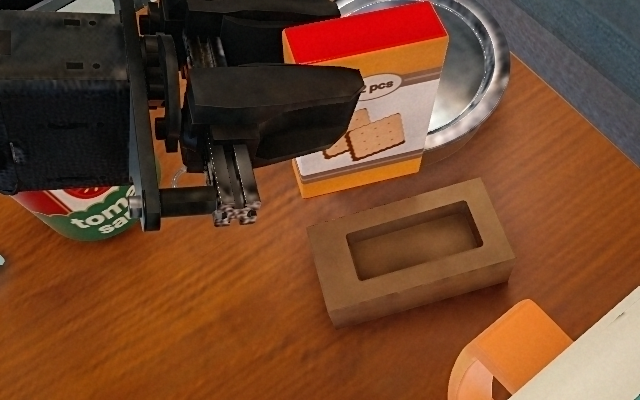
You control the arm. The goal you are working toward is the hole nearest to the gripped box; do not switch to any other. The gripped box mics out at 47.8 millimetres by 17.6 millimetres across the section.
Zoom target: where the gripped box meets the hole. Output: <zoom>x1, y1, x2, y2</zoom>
<zoom>80, 0, 450, 370</zoom>
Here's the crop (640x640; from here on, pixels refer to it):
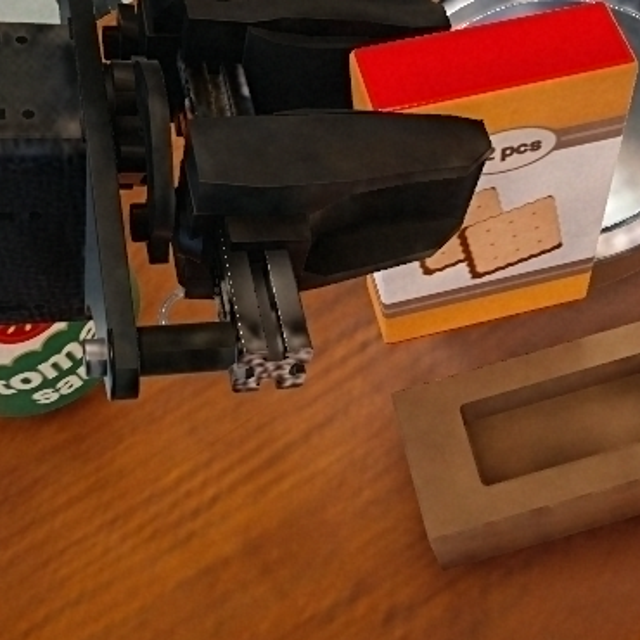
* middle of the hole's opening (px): (576, 414)
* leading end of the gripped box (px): (476, 293)
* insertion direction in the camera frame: [0.14, 0.44, 0.89]
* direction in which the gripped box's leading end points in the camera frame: [0.01, 0.52, 0.85]
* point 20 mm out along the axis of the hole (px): (576, 379)
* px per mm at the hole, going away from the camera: 4.0
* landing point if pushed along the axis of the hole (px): (482, 327)

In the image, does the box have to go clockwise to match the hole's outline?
Yes.

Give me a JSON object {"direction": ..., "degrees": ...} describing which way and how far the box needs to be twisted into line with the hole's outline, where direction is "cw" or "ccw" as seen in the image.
{"direction": "cw", "degrees": 2}

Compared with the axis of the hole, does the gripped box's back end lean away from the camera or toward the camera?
away

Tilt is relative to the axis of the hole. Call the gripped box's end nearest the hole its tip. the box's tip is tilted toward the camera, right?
yes

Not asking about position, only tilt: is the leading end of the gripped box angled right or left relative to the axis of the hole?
left

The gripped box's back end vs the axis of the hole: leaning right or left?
right

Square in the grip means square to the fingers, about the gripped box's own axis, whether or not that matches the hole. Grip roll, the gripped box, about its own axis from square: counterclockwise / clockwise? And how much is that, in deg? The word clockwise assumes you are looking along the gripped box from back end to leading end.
counterclockwise, 1 deg

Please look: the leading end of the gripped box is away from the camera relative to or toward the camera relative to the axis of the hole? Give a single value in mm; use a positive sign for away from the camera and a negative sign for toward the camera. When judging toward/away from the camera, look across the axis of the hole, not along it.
26

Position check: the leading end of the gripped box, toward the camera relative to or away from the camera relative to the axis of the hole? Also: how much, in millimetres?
away, 26 mm
